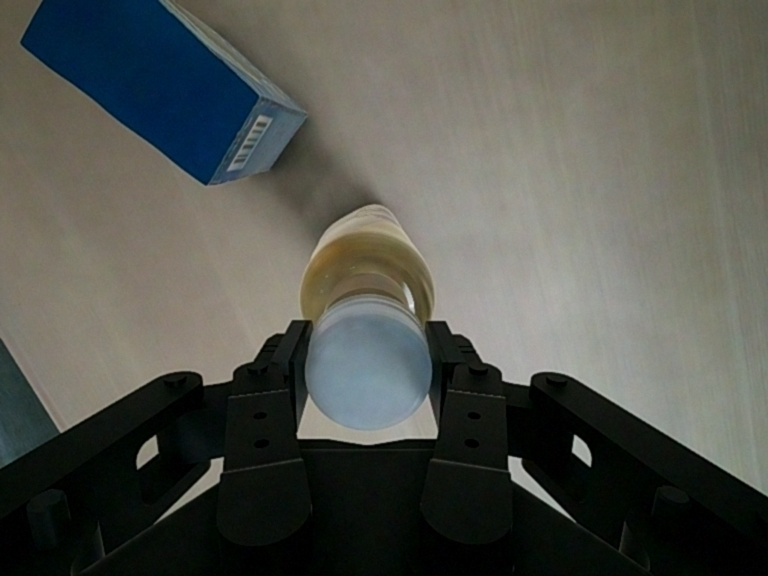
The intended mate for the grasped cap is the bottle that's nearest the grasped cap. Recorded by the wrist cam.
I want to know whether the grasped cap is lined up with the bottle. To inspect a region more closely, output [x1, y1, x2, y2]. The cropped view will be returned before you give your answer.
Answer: [250, 250, 460, 460]
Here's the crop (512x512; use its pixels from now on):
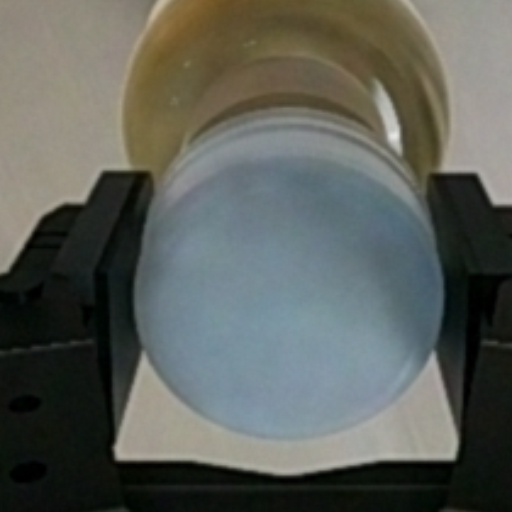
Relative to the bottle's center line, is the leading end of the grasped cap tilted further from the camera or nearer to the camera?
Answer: nearer
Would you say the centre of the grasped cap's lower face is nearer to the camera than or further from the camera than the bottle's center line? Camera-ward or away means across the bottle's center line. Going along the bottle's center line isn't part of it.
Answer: further
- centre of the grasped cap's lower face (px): (289, 243)
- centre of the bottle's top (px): (286, 204)
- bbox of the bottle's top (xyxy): [169, 92, 402, 311]
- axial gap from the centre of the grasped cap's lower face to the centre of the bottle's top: 9.2 mm
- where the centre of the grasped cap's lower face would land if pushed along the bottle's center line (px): (289, 219)
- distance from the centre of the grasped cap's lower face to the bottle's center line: 2.4 mm
